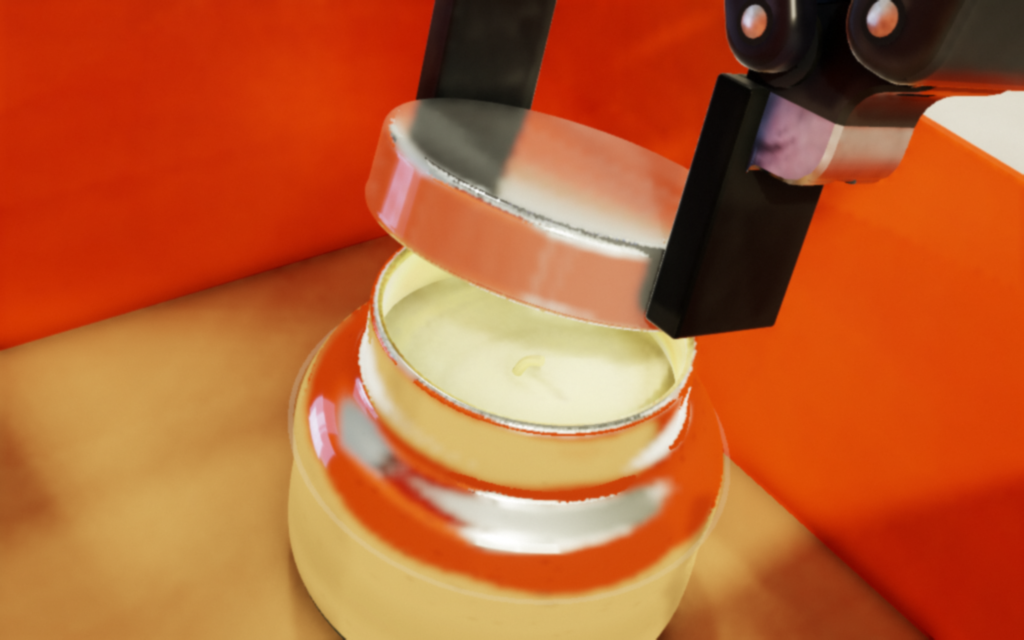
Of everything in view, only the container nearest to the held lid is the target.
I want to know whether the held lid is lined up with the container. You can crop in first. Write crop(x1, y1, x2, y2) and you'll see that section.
crop(270, 10, 890, 630)
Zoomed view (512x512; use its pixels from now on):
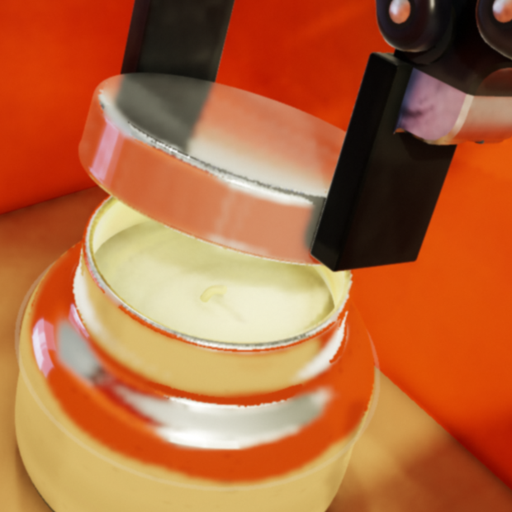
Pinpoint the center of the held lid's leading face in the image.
(230, 190)
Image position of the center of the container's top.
(221, 250)
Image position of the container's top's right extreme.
(357, 280)
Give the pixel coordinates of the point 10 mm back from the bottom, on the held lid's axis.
(245, 145)
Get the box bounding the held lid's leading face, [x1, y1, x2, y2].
[77, 127, 378, 268]
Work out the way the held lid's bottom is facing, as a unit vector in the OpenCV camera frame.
[-0.29, 0.87, 0.39]
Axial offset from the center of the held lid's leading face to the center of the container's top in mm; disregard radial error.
15.2 mm
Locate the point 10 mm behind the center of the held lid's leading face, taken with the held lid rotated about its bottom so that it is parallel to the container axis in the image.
(239, 149)
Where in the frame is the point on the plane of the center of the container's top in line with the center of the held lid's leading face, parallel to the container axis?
(217, 248)
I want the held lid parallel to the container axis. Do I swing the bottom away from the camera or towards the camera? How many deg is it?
away, 15 degrees
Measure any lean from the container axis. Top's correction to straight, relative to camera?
15° toward the camera.
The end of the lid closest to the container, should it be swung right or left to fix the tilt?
It should be swung right.
